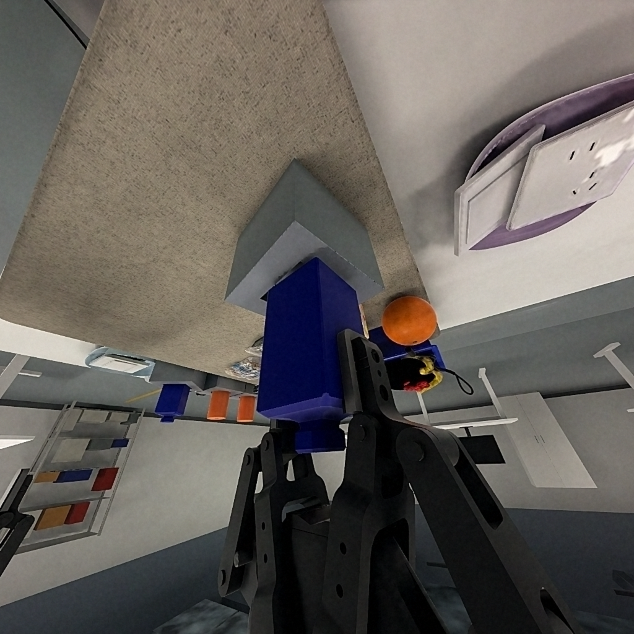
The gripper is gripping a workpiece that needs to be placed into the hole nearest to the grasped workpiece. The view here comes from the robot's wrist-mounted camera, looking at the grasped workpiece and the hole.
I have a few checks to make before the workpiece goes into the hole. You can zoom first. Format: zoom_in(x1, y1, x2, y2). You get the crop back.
zoom_in(80, 110, 450, 480)
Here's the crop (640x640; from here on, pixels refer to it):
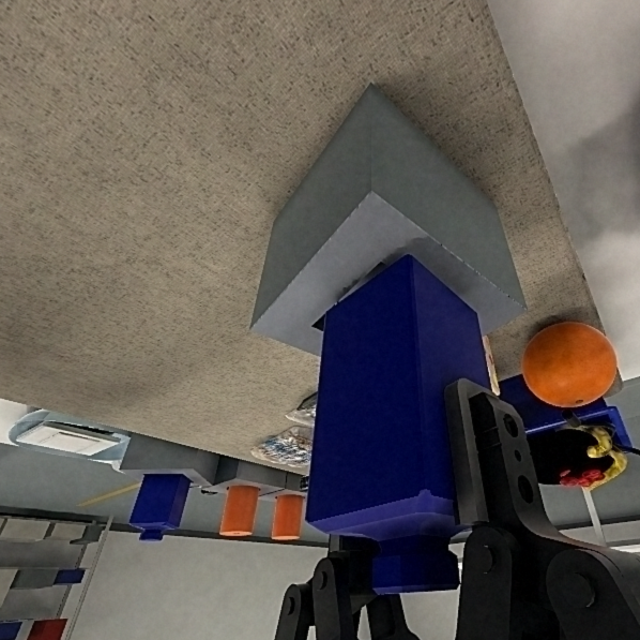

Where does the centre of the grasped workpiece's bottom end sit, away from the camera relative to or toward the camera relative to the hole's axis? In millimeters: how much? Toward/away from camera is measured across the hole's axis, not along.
14 mm toward

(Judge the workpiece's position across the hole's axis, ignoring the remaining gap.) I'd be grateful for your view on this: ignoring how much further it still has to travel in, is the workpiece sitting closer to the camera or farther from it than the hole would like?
closer

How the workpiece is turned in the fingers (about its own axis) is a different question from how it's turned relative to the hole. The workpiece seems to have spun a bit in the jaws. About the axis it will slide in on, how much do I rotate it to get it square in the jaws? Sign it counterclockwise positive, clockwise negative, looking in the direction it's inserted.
6°

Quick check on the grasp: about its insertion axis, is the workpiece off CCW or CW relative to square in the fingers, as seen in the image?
CW

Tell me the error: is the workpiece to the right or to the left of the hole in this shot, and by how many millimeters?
To the right, 6 millimeters

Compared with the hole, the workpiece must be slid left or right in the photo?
Left

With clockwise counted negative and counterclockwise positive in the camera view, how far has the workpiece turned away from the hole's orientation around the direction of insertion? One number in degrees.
-6°

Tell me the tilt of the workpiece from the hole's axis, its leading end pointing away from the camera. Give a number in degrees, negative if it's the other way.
0
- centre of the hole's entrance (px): [388, 320]
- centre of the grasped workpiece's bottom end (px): [402, 312]
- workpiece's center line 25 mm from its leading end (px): [405, 364]
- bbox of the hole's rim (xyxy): [310, 260, 467, 362]
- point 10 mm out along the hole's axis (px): [389, 338]
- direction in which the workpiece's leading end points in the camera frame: [-0.05, -0.84, 0.55]
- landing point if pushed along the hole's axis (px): [402, 299]
